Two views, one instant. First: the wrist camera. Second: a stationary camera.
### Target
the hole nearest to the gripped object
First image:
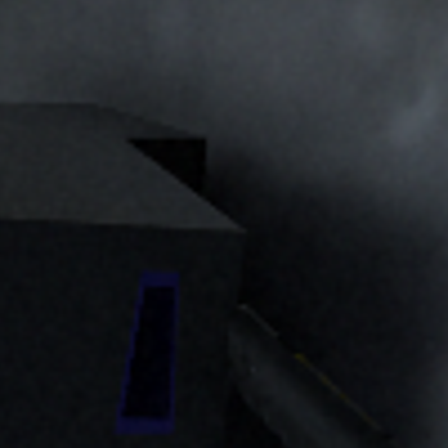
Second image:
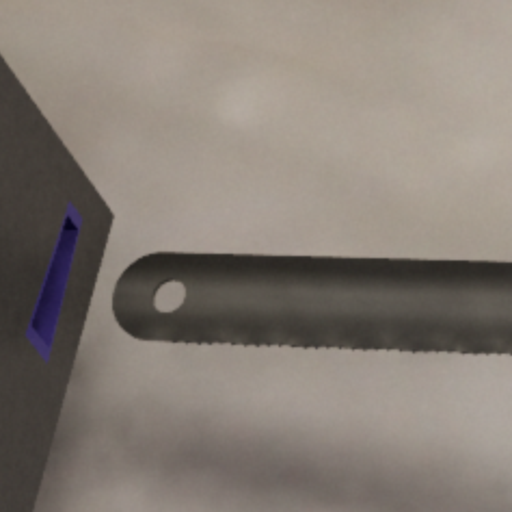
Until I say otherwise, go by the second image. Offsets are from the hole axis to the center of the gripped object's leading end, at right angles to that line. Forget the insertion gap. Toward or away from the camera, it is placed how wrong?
Too far away from the camera

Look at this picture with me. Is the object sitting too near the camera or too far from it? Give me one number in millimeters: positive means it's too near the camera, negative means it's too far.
-7 mm

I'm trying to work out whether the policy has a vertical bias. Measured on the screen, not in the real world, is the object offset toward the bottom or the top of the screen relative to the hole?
Bottom

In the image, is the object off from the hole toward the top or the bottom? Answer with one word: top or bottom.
bottom

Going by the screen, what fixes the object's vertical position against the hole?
Bring it higher
